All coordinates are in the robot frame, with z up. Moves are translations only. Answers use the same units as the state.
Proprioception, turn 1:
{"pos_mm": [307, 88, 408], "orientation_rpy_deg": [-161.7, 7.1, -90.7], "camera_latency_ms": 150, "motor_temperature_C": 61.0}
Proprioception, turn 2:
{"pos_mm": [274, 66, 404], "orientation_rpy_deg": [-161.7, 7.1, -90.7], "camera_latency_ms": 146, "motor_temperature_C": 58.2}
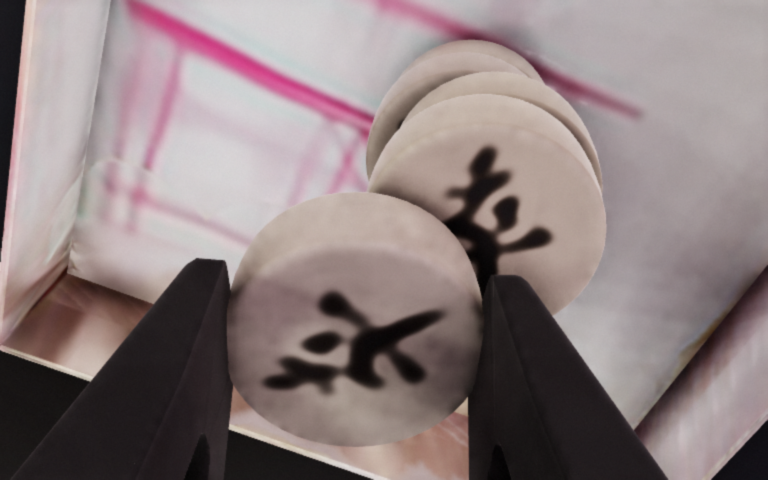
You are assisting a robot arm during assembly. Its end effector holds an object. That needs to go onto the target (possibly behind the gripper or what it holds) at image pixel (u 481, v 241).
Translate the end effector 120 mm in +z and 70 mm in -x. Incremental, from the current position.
[-70, 0, 120]
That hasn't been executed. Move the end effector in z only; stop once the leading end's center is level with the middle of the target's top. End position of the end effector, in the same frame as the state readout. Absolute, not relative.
[274, 66, 402]
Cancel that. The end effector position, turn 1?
[307, 88, 408]
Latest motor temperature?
58.2 C
